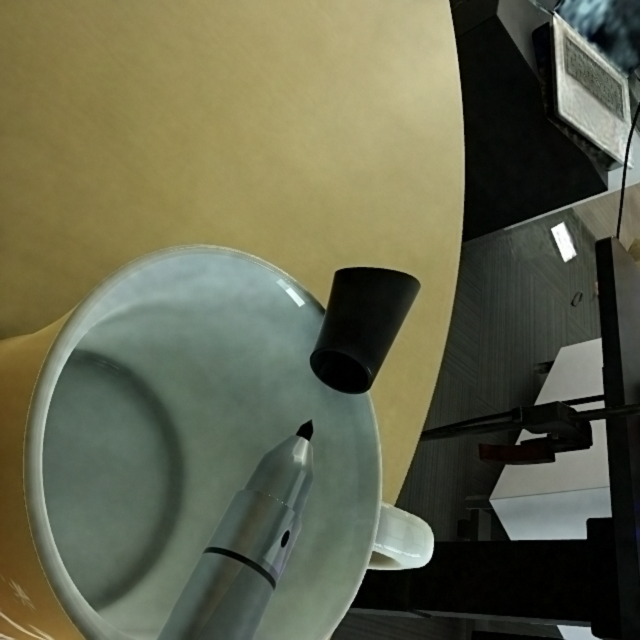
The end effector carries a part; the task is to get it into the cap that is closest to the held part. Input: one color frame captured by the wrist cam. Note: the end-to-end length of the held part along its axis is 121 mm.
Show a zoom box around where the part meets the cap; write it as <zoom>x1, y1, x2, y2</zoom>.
<zoom>220, 320, 460, 560</zoom>
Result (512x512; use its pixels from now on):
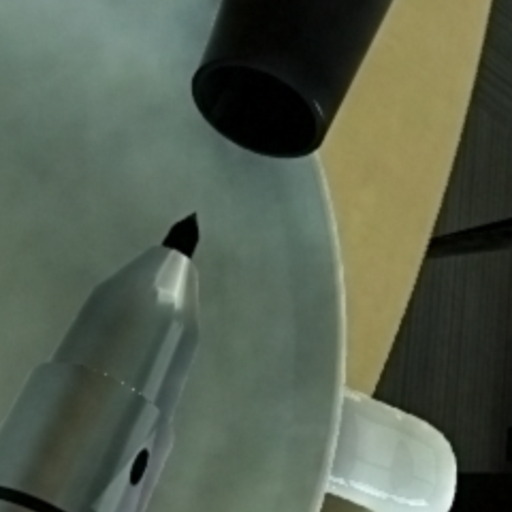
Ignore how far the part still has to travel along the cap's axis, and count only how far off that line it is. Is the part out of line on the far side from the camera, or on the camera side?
On the far side from the camera, 2 mm.
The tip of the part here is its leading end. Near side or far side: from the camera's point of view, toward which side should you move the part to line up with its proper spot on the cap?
Near side
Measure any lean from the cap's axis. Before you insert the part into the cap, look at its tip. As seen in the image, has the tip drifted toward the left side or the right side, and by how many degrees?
The left side, 2 degrees
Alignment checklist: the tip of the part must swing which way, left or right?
right
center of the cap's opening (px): [257, 110]
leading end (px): [196, 211]
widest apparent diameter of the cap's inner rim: 126 px
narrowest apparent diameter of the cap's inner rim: 74 px
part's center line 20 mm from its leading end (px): [118, 372]
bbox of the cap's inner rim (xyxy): [199, 64, 316, 153]
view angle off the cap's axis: 53°
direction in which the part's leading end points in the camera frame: [0.37, -0.67, 0.64]
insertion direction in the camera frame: [0.39, -0.66, 0.64]
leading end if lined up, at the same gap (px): [207, 207]
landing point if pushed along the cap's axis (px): [246, 114]
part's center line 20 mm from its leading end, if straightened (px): [112, 369]
